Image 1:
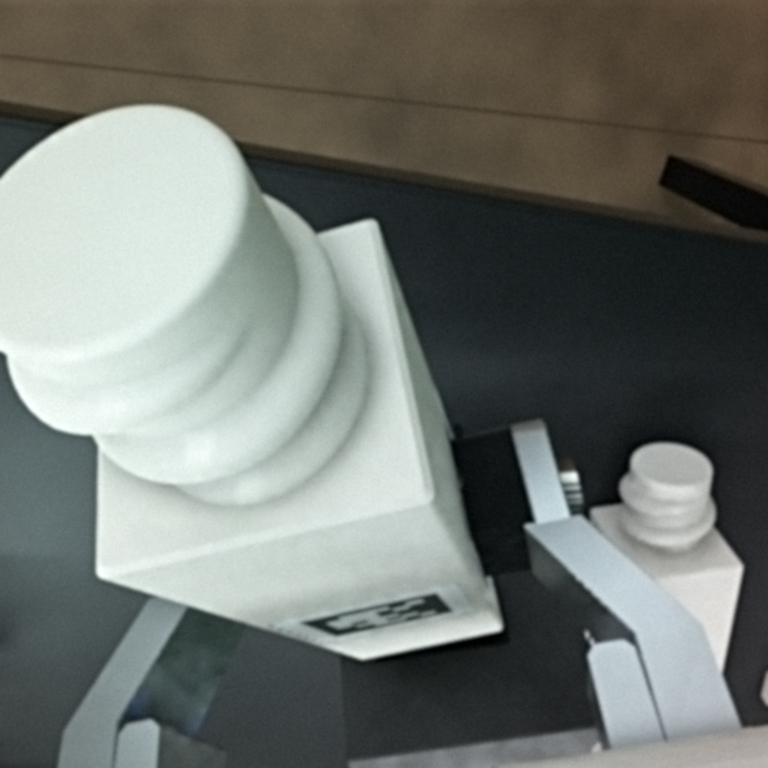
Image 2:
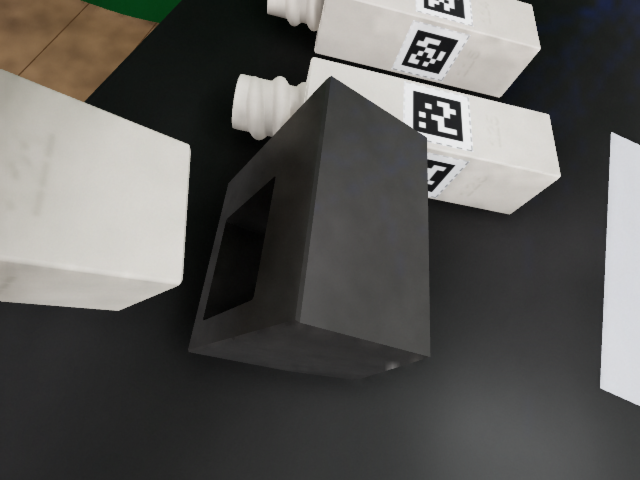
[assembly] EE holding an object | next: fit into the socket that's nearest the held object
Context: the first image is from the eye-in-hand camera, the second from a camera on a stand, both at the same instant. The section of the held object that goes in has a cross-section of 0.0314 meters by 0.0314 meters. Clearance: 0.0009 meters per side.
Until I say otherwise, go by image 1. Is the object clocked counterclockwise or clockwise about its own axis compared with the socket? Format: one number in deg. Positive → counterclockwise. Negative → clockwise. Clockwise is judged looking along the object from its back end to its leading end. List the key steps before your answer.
Across its leading end, its midline runs from x=349, y=586 to x=486, y=556
Matched to the socket, that would run from x=349, y=584 to x=486, y=558
So it's rolled about 2° counterclockwise
Answer: +2

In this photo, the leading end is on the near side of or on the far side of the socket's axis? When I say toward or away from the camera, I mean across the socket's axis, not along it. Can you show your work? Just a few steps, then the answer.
Image 1: leading end at x=417, y=571, socket at x=431, y=585
Image 2: leading end at x=154, y=232, socket at x=237, y=251
Let g be the gap along the axis, d the offset away from image 1's camera, and s the offset to the right in image 1
s ≈ -3.4 mm
In image 1 it looks 3.0 mm out along the axis: 0.37 g + 0.93 d + 0.02 s = 3.0
In image 2 it looks 19.1 mm out along the axis: 0.95 g + 0.3 d + 0.08 s = 19.1
Solving: g = 22.1 mm, d = -5.5 mm
Answer: near side

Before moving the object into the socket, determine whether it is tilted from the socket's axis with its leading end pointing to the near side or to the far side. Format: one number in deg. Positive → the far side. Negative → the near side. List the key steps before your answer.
Leading end at x=417, y=571
50 mm back along its center line: x=365, y=514
If it were straight, that would be at x=412, y=450
The difference has a component of 57.8 px to the near side
At about 5.35 px/mm, that's 57.8 / 5.35 = 10.8 mm
Its back end leans asin(10.8 / 50) = 12° that way, so its leading end points to the far side
Answer: +12
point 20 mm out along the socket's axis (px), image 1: x=431, y=552
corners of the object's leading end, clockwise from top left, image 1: x=340, y=519, x=470, y=489, x=503, y=630, x=360, y=659
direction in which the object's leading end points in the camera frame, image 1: [0.21, 0.42, 0.88]
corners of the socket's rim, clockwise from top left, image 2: x=226, y=219, x=276, y=175, x=253, y=299, x=202, y=320
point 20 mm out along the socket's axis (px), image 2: x=162, y=226
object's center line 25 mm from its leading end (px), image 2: x=22, y=202
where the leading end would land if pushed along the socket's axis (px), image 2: x=242, y=260
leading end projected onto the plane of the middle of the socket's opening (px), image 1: x=418, y=607
